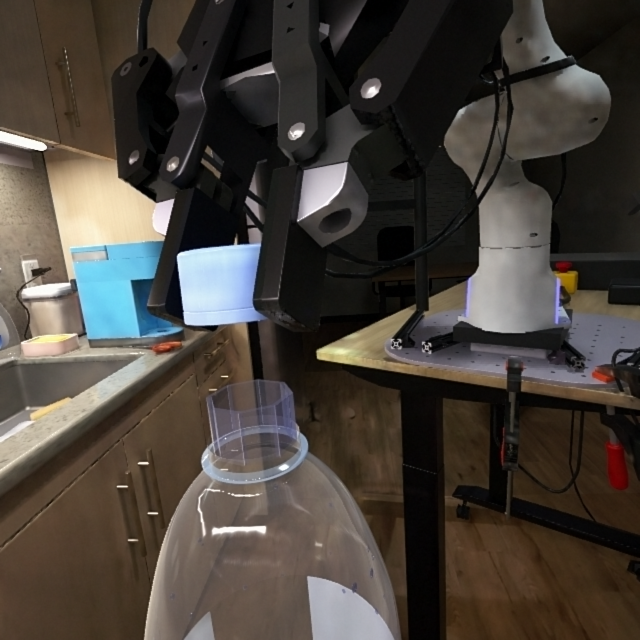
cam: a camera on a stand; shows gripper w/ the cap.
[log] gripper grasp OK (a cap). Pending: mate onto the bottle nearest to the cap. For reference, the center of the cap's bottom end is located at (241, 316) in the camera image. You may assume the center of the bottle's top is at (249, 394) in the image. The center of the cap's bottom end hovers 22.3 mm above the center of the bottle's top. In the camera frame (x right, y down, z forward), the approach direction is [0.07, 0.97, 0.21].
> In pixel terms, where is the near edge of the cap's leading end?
(242, 322)
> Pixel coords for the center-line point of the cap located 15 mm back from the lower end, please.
(235, 261)
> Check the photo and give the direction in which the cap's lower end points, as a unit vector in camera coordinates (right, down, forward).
[0.10, 0.99, 0.13]
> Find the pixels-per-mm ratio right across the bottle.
3.6
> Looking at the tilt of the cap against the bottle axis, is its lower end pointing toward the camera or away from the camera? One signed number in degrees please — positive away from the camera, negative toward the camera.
-5
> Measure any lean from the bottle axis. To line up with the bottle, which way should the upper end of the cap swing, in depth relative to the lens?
Toward the lens
